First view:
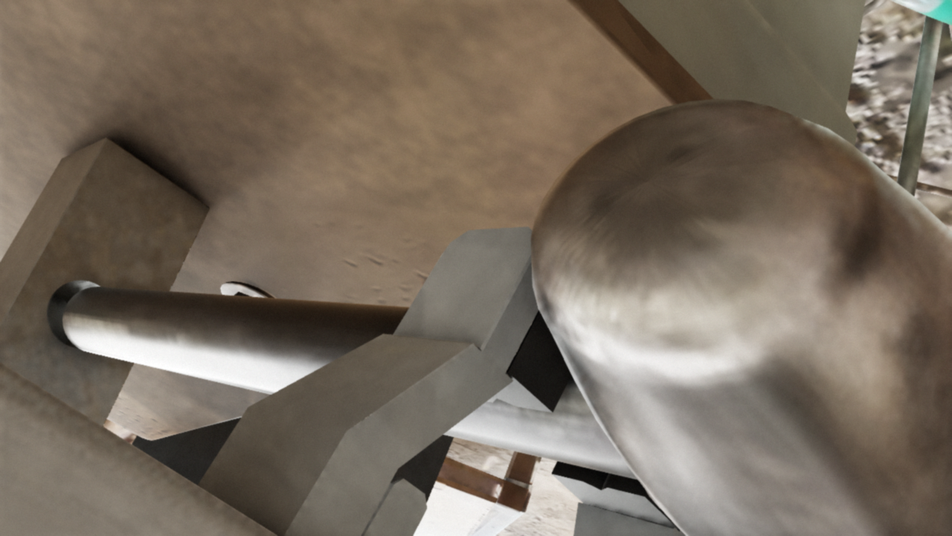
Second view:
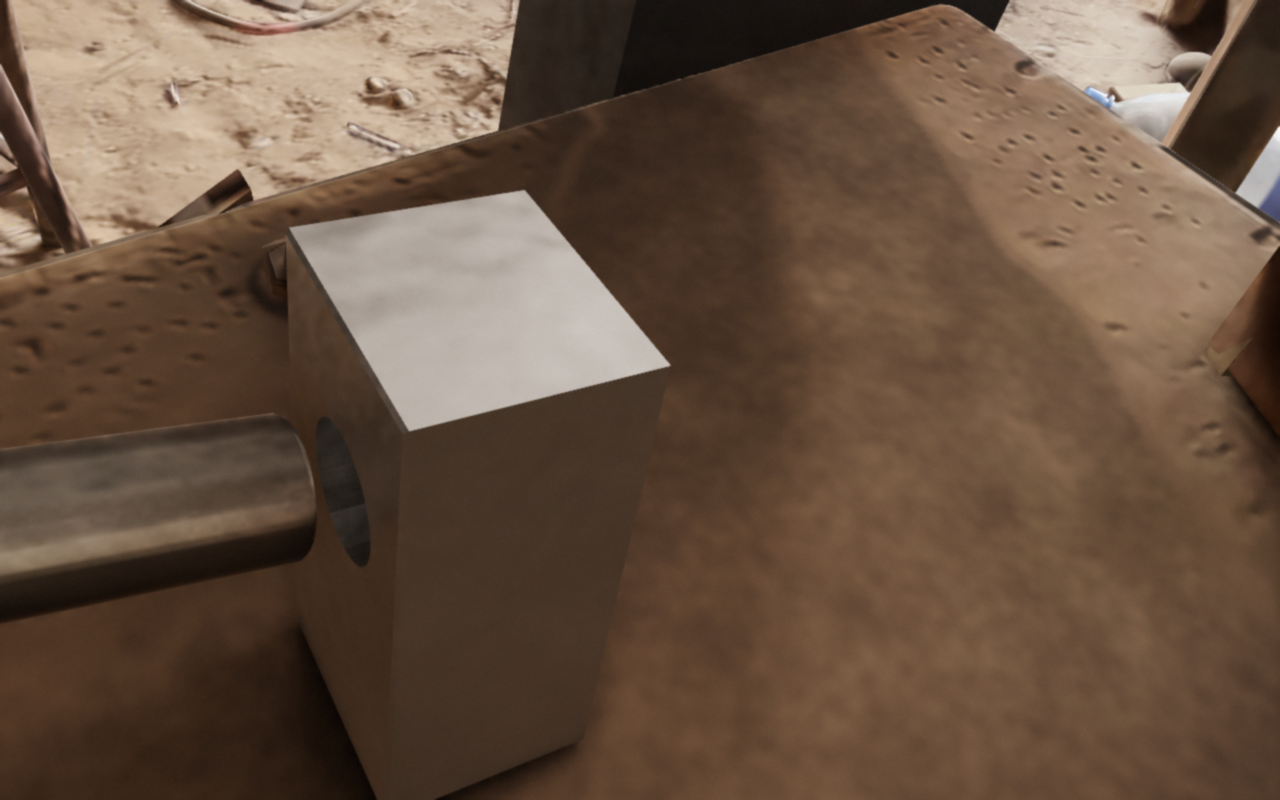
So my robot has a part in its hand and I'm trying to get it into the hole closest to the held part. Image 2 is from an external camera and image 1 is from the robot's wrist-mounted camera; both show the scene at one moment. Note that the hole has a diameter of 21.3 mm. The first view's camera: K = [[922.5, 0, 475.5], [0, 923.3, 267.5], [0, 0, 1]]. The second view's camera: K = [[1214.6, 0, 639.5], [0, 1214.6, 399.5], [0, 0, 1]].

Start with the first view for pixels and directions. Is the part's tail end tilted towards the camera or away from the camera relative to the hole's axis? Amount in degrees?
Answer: Towards, 7°
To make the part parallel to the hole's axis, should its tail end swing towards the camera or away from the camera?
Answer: Away
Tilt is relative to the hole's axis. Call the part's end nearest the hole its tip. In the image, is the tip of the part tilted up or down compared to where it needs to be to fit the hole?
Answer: up
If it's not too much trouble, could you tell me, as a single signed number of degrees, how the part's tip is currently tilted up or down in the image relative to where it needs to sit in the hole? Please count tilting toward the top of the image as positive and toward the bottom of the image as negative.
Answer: +6°
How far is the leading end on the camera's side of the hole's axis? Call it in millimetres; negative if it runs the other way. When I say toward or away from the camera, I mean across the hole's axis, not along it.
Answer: -1.1
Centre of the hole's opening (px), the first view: (82, 314)
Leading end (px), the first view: (96, 319)
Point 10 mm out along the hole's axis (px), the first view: (96, 311)
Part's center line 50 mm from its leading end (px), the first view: (161, 329)
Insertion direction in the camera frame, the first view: [-0.72, 0.12, 0.68]
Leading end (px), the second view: (288, 487)
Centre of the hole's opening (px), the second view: (342, 492)
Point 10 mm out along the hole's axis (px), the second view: (268, 511)
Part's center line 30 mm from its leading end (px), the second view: (43, 528)
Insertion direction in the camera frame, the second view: [0.85, -0.22, 0.47]
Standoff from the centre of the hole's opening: 6.6 mm
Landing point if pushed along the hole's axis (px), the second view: (336, 474)
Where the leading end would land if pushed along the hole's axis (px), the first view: (87, 321)
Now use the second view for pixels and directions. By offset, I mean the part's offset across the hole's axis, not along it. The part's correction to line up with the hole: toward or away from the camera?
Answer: Toward
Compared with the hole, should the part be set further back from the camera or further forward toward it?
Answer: Further forward
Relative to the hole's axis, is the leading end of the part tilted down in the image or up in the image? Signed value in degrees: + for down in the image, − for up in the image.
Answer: 5
